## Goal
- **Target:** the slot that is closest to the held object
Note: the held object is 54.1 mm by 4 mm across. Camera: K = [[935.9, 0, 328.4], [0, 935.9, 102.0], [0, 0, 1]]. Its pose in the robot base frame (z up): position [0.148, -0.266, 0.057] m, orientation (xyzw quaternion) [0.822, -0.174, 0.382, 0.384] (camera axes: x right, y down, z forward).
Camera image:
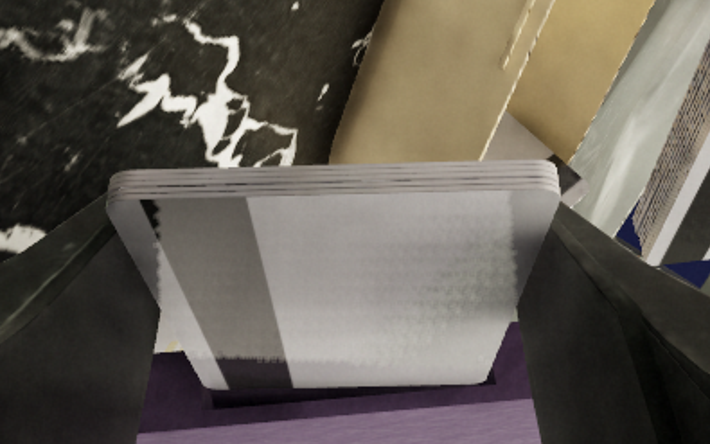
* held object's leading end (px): (344, 376)
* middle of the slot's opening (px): (348, 379)
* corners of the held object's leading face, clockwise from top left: (210, 369), (479, 363), (481, 384), (209, 390)
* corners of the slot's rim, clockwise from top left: (202, 374), (489, 348), (496, 384), (201, 410)
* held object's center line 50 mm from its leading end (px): (338, 286)
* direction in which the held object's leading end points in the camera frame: [0.03, 0.52, 0.85]
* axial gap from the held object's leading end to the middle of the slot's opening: 1.5 mm
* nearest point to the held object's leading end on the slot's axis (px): (347, 376)
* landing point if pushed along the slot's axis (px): (344, 379)
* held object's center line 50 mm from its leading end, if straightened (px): (339, 253)
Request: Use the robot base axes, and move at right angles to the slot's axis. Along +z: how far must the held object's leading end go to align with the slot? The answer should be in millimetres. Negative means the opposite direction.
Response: 0.4
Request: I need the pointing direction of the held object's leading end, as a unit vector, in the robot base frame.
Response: [0.14, -0.99, -0.07]
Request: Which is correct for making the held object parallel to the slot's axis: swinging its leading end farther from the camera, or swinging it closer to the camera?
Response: closer
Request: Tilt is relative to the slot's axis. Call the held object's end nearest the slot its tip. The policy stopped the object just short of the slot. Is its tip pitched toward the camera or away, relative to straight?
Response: Its tip is pitched away from the camera.
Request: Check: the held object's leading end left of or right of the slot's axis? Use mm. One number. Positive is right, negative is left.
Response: -0.6
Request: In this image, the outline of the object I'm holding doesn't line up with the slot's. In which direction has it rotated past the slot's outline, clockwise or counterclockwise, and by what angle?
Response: Clockwise, 4°.
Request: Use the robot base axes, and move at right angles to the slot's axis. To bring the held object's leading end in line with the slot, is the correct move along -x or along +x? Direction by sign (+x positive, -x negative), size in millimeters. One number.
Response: 0.5
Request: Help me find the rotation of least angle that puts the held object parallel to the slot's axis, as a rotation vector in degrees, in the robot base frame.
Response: [-4, 0, -5]
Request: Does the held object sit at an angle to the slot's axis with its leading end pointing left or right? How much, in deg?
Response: 0°
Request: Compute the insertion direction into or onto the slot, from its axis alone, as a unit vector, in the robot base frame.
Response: [0.06, -1.00, 0.00]
